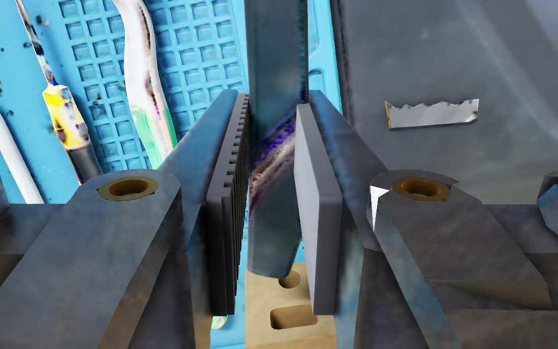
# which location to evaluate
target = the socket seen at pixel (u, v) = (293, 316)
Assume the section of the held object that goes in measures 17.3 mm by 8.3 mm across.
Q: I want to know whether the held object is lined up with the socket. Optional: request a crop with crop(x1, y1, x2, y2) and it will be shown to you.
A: crop(130, 59, 420, 349)
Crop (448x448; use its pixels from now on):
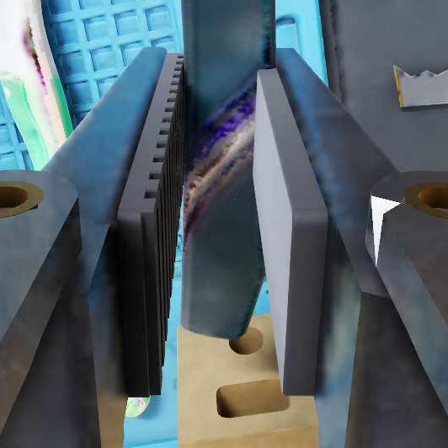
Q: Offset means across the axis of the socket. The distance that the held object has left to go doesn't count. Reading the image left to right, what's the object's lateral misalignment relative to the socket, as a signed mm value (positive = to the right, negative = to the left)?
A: -4.6 mm
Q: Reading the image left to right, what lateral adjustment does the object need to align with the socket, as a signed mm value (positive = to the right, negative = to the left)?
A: +4.6 mm
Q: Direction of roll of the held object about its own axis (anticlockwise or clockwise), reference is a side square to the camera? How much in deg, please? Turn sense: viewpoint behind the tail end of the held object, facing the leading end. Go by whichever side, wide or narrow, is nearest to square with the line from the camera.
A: Clockwise, 2°
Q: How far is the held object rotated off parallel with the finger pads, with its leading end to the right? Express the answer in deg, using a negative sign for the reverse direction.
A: 1
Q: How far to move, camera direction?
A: 4.9 mm away from the camera.
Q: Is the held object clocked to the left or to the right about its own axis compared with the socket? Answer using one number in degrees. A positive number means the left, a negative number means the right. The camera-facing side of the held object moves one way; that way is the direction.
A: 5
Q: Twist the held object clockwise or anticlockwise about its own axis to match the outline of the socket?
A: Anticlockwise
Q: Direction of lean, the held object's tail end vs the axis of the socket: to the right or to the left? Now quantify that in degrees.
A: Right, 8°
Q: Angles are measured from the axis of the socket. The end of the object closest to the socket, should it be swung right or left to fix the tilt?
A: It should be swung right.
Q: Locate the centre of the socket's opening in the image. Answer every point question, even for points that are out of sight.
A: (252, 397)
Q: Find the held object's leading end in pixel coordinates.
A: (220, 329)
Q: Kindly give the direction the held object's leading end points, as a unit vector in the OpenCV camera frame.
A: [-0.01, 0.82, 0.58]
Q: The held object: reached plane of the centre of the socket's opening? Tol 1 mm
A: No
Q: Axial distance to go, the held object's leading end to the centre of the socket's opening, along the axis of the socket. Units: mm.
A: 33.3 mm
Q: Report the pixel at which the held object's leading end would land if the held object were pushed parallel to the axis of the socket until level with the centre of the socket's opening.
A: (238, 417)
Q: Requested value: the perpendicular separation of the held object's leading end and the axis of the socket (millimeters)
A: 6.7 mm
